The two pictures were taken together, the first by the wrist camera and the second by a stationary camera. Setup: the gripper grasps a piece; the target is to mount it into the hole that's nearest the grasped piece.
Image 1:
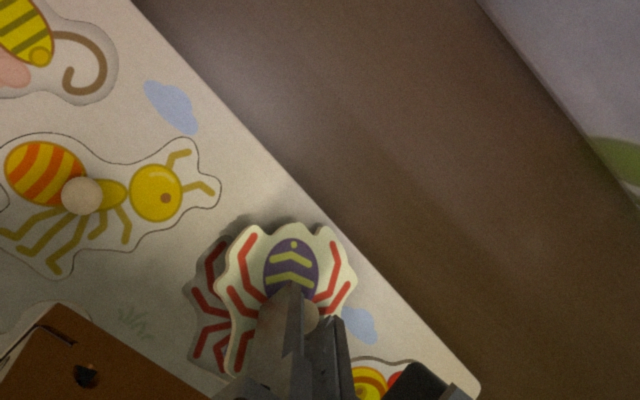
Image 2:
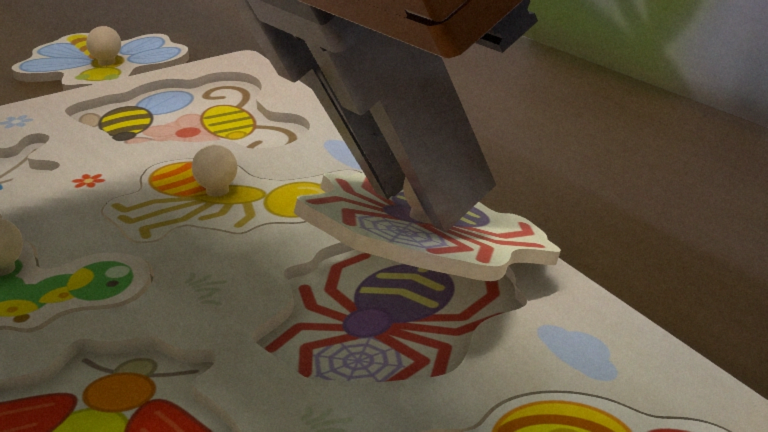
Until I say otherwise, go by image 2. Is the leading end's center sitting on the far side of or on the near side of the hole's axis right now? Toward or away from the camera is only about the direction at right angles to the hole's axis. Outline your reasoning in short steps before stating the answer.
Image 2: leading end at (427, 230), hole at (391, 302)
Image 1: leading end at (288, 303), hole at (258, 307)
Let g be the gap along the axis, d the offset away from image 2's camera, and s the offset to the right in image 2
s ≈ 9.0 mm
In image 2 it looks 16.1 mm out along the axis: 0.85 g + 0.53 d - 0.01 s = 16.1
In image 1 it looks 4.9 mm out along the axis: 0.42 g - 0.87 d + 0.27 s = 4.9
Solving: g = 16.0 mm, d = 4.9 mm
Answer: far side

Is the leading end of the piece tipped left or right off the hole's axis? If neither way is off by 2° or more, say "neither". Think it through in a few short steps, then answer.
Leading end at (427, 230)
10 mm back along its center line: (438, 189)
If it were straight, that would be at (425, 191)
The difference has a component of 12.9 px right
At about 4.42 px/mm, that's 12.9 / 4.42 = 2.9 mm
Its rear end leans asin(2.9 / 10) = 17° that way, so its leading end points left
Answer: left

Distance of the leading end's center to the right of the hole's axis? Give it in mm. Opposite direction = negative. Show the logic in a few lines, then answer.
Leading end at (427, 230), hole at (391, 302)
Gap along the axis ≈ 16.1 mm
Pushed straight in, it lands at (429, 290)
Its miss has a component of 38.3 px right
Scale that way ≈ 4.27 px/mm
Offset = 38.3 / 4.27 = 9.0 mm
Answer: 9.0

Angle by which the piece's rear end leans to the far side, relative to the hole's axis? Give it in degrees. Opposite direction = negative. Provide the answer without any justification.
13
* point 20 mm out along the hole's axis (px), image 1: (271, 327)
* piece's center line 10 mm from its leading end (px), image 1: (302, 304)
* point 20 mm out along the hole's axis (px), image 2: (387, 227)
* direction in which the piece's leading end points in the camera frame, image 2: [-0.25, 0.94, 0.25]
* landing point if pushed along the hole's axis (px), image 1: (276, 289)
